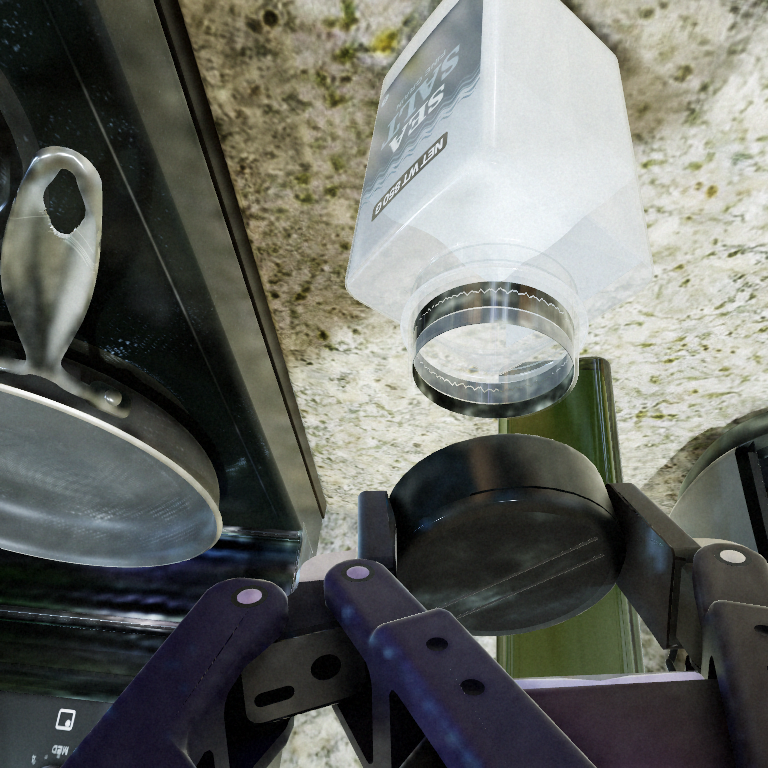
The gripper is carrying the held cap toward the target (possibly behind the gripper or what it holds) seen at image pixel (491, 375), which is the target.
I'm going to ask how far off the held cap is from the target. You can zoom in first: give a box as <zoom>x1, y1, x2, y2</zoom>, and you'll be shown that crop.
<zoom>280, 240, 690, 650</zoom>
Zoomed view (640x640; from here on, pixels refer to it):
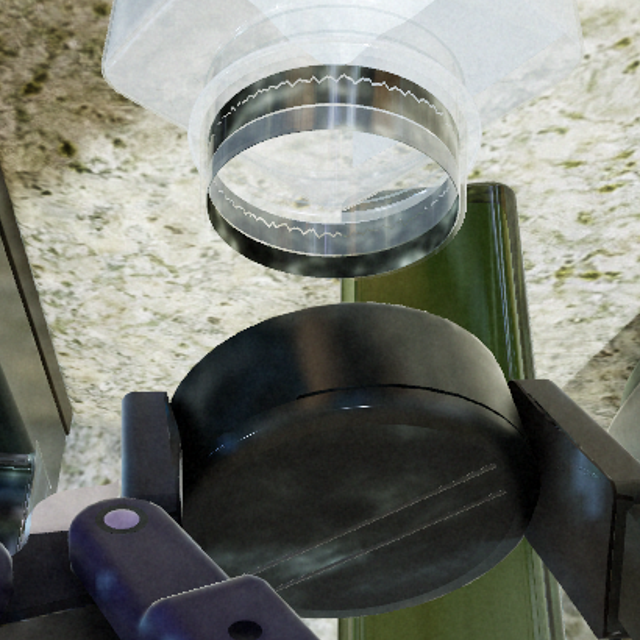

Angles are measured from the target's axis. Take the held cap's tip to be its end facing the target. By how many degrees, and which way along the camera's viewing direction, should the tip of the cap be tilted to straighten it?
14° toward the camera

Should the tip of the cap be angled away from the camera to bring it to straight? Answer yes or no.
no

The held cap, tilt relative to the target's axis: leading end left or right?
Left

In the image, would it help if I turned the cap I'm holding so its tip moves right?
Yes

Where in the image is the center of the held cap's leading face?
[333, 421]

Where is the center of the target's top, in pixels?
[330, 211]

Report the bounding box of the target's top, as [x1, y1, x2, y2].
[197, 124, 467, 282]

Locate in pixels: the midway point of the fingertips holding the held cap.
[334, 435]

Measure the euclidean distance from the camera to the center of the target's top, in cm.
19.6 cm

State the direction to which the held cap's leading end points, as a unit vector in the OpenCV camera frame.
[-0.04, -0.64, 0.76]

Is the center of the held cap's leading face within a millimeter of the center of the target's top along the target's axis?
No

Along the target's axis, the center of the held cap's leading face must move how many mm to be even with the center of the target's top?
42.3 mm

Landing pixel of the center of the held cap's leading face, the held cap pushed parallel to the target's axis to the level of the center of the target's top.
[336, 210]
